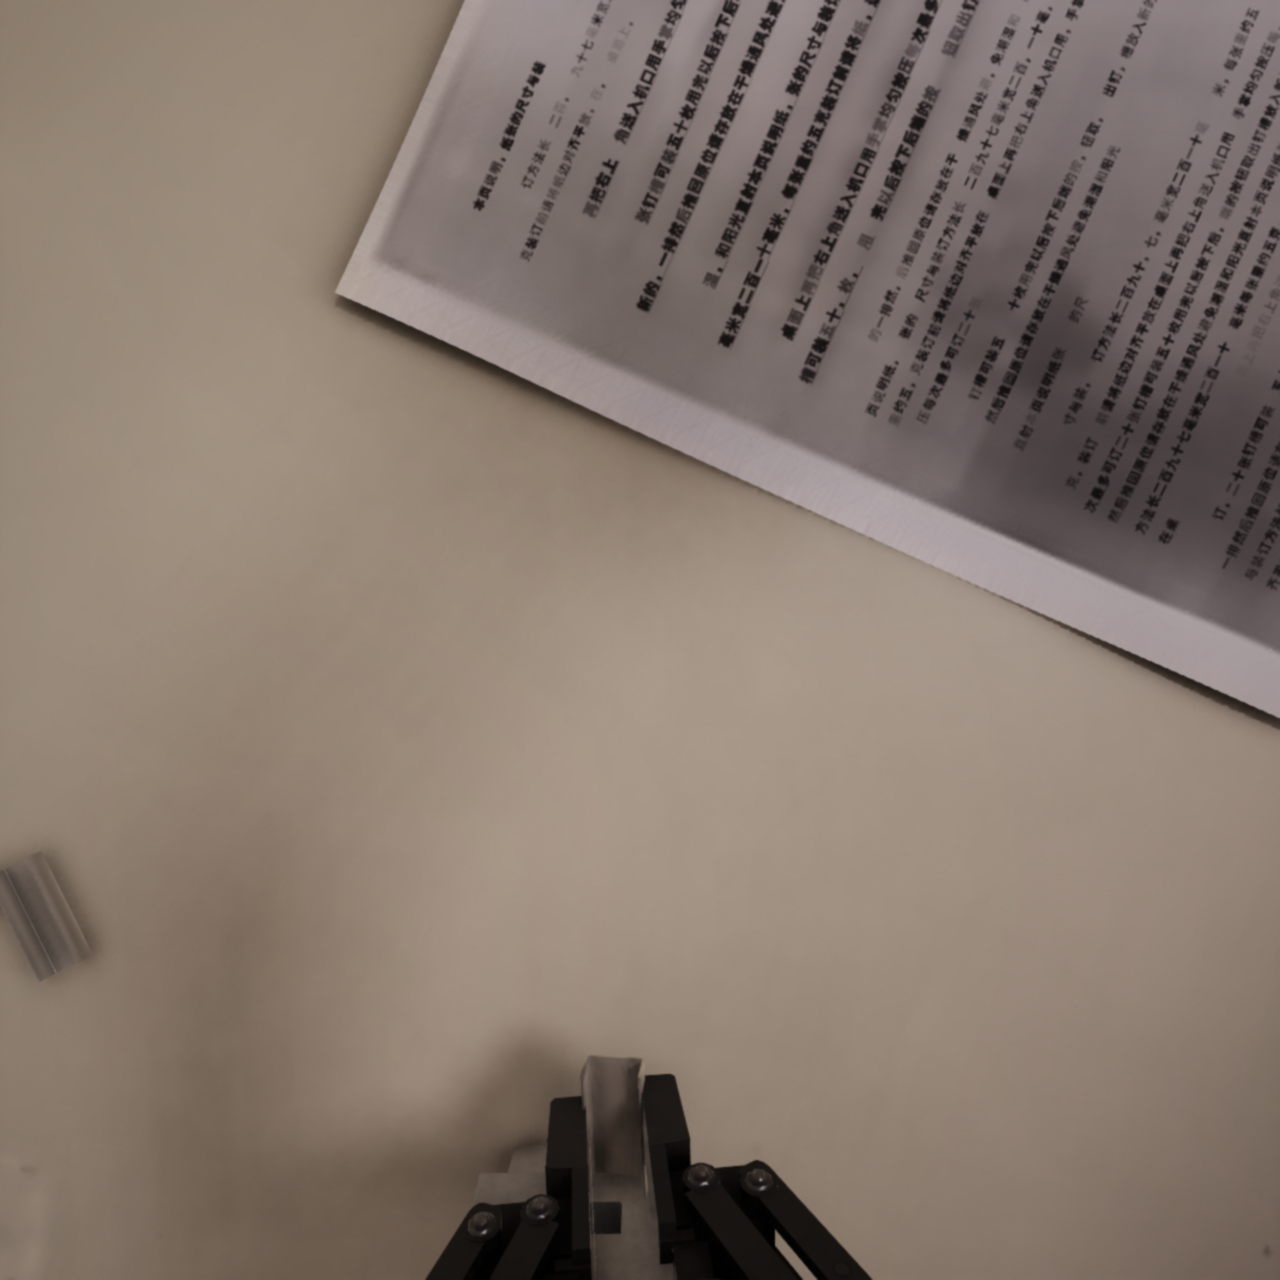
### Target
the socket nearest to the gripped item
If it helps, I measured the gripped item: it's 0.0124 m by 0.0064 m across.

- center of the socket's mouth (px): (590, 1217)
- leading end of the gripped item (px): (619, 1184)
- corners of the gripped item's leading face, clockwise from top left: (593, 1170), (650, 1174), (646, 1198), (587, 1194)
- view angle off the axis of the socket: 39 deg
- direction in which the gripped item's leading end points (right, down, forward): [0.05, 0.99, 0.15]
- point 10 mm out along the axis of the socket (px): (587, 1181)

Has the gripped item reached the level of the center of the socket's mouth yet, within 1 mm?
no
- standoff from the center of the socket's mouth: 8 mm
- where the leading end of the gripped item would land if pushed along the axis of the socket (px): (621, 1213)

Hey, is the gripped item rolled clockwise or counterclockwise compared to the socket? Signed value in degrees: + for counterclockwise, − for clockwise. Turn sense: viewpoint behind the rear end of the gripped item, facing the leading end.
-7

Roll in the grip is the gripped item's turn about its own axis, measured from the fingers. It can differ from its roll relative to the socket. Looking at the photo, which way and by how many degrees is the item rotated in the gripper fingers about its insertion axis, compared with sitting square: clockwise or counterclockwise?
clockwise, 13°

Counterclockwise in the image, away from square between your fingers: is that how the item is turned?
No

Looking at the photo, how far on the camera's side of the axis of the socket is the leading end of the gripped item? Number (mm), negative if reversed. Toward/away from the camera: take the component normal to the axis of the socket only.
0

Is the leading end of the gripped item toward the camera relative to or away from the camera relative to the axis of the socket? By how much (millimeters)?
0 mm

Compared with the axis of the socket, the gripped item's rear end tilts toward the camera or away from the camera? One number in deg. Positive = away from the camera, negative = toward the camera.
8

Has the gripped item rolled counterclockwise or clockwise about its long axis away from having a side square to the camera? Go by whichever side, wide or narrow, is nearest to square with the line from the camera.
clockwise

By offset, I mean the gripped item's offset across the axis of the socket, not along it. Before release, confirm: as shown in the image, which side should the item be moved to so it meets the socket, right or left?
Left

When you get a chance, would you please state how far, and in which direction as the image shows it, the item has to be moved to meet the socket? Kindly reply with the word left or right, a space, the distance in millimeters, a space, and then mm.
left 7 mm
